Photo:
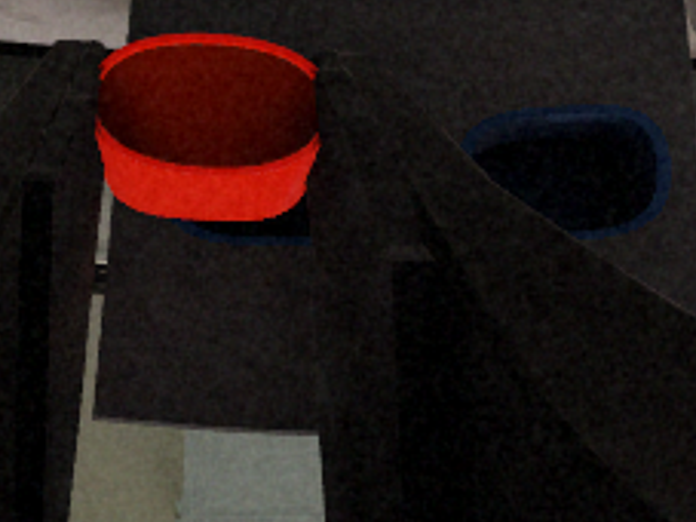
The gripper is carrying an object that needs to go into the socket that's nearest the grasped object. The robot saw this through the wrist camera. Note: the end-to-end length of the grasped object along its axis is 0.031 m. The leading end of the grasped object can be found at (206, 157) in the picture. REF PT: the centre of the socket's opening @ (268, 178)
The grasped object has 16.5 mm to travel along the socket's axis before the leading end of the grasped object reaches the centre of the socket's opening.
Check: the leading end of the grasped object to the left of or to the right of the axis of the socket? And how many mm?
6 mm left
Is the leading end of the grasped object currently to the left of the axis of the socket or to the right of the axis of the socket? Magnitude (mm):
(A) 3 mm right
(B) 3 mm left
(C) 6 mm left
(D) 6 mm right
C
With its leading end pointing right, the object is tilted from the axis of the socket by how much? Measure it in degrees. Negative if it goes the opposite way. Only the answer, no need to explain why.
-10
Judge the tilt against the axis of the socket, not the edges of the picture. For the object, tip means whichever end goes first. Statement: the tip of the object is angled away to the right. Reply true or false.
false
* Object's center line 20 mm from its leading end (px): (208, 125)
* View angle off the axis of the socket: 11°
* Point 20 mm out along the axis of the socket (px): (250, 153)
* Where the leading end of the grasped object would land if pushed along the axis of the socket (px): (225, 178)
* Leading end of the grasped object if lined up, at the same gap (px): (254, 158)
